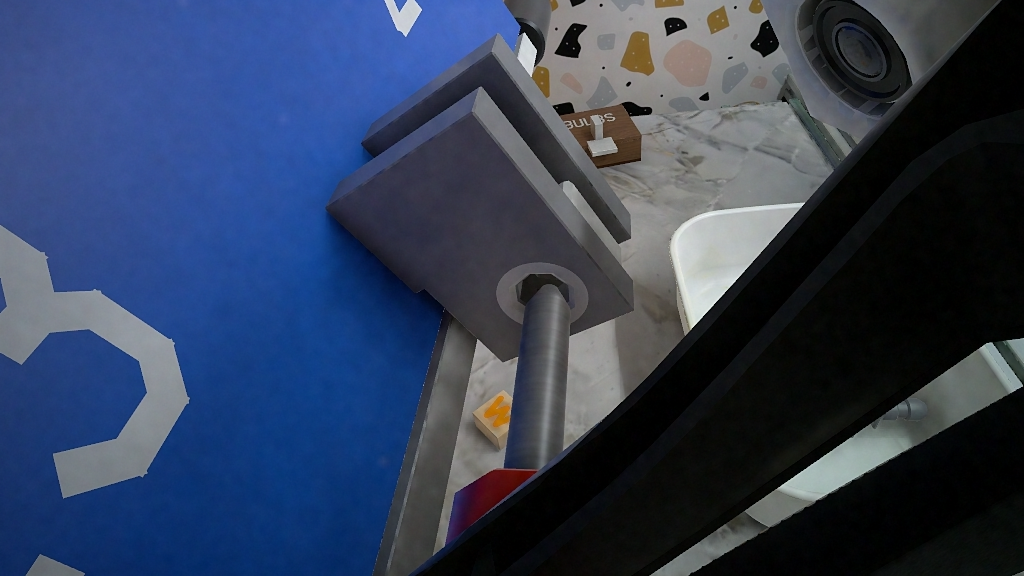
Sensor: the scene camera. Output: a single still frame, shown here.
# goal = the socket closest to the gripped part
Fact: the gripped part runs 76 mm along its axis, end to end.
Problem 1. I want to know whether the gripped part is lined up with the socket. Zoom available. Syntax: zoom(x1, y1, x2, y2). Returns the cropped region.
zoom(400, 160, 720, 480)
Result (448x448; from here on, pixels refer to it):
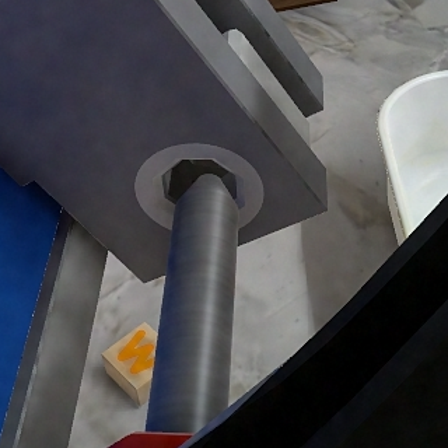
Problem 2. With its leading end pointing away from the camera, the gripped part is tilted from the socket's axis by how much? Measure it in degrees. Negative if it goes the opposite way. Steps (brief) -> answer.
If it were straight, the gripped part would be seen about 44° from end-on
It's seen about 42° from end-on
Its tail end leans 44 - 42 = 2° closer to the camera, so its leading end points farther from the camera
So: 2
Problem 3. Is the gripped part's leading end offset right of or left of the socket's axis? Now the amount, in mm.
Right, 1.1 mm
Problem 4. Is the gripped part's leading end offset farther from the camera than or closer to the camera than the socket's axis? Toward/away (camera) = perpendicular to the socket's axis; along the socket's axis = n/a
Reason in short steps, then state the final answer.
Leading end at (209, 181), socket at (198, 192)
Gap along the axis ≈ 6.2 mm
Pushed straight in, it lands at (213, 145)
Its miss has a component of 48.0 px closer to the camera
Scale that way ≈ 6.08 px/mm
Offset = 48.0 / 6.08 = 7.9 mm
So: Closer
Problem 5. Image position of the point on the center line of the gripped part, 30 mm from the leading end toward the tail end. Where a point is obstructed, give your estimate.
(187, 411)
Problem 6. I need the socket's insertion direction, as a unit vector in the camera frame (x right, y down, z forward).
[0.11, -0.68, 0.72]
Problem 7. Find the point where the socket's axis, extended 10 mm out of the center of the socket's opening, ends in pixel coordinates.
(191, 252)
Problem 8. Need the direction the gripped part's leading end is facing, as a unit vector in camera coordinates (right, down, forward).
[0.11, -0.67, 0.74]
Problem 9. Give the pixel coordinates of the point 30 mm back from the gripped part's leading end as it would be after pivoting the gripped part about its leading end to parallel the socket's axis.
(185, 416)
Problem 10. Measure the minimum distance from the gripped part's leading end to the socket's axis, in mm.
8.0 mm
